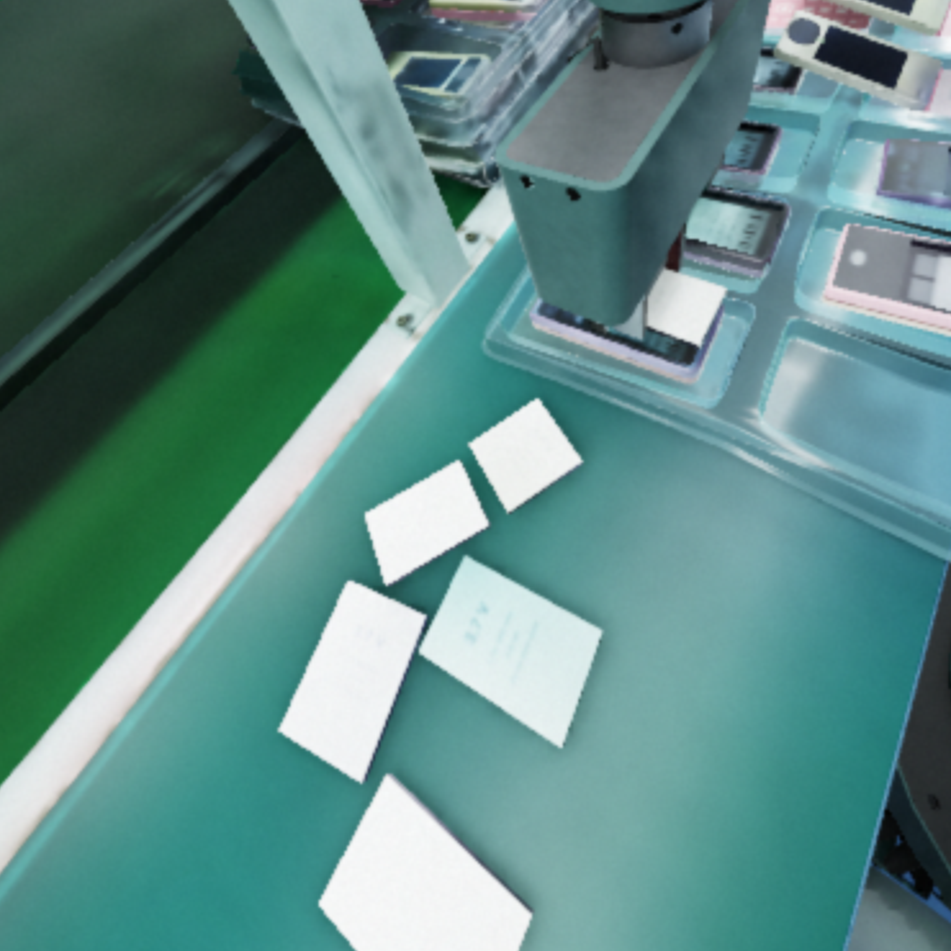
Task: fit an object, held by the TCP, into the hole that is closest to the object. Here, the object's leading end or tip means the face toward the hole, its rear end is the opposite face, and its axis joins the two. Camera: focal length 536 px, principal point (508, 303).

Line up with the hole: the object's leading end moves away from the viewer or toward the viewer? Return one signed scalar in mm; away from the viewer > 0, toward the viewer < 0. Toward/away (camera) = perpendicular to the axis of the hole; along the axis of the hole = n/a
-4.5
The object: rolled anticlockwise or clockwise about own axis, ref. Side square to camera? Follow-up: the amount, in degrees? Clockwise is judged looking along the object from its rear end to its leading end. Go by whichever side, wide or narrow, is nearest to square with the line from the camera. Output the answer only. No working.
22 degrees clockwise
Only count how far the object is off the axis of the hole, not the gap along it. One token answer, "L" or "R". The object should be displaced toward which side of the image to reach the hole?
L
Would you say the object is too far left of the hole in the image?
No
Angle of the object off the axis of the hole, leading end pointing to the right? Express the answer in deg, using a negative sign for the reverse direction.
-2
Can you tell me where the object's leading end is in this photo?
(655, 300)
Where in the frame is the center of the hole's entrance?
(646, 315)
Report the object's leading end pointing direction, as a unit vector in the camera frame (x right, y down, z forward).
[0.20, 0.58, 0.79]
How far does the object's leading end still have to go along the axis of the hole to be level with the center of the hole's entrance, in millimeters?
Hard to tell at this size: about 0 to 33 mm. A closer look would help.
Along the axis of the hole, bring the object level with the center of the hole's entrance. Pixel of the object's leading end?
(655, 308)
